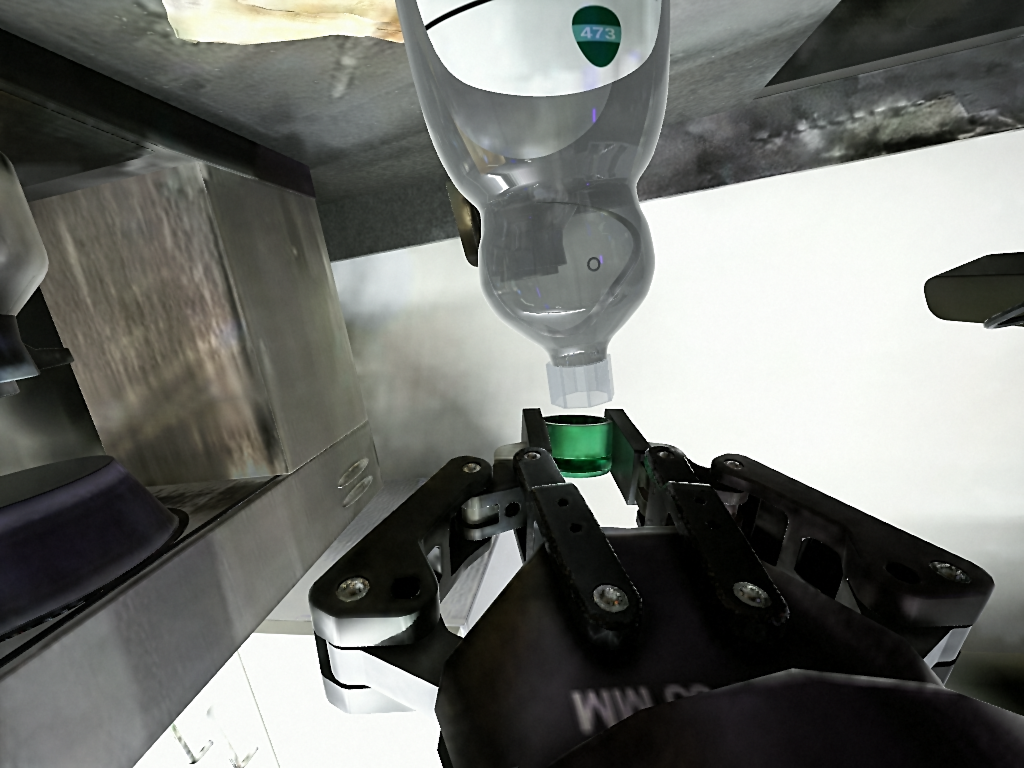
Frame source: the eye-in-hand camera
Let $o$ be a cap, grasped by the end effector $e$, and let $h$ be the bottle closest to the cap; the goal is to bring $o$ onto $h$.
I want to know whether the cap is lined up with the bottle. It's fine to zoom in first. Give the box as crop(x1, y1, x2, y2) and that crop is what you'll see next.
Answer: crop(490, 330, 650, 490)
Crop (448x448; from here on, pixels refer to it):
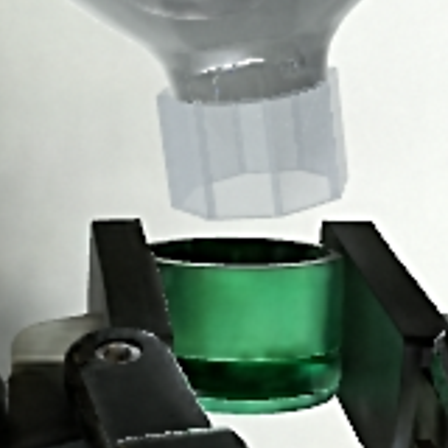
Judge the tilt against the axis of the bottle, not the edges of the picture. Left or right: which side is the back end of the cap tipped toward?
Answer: Left
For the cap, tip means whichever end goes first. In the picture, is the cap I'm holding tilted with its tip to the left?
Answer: No
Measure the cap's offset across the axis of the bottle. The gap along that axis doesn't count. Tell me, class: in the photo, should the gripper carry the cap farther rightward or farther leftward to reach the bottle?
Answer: It should carry it farther rightward.
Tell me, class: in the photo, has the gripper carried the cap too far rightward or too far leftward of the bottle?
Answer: It has carried it too far leftward.
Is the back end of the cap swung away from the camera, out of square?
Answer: No
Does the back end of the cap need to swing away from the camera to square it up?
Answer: Yes
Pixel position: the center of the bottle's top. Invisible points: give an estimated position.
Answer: (259, 193)
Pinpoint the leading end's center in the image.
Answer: (235, 250)
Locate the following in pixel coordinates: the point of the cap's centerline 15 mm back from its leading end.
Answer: (235, 353)
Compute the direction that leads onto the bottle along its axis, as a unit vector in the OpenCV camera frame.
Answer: [-0.15, -0.96, -0.22]
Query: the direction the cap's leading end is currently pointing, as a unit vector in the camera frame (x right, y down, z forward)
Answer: [-0.01, -1.00, -0.05]
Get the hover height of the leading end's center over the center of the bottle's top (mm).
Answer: 8 mm
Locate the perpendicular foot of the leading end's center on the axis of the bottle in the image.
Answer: (266, 247)
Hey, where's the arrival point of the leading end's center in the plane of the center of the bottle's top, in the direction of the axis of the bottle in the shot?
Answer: (229, 196)
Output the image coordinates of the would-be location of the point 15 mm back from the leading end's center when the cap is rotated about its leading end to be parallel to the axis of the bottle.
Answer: (247, 347)
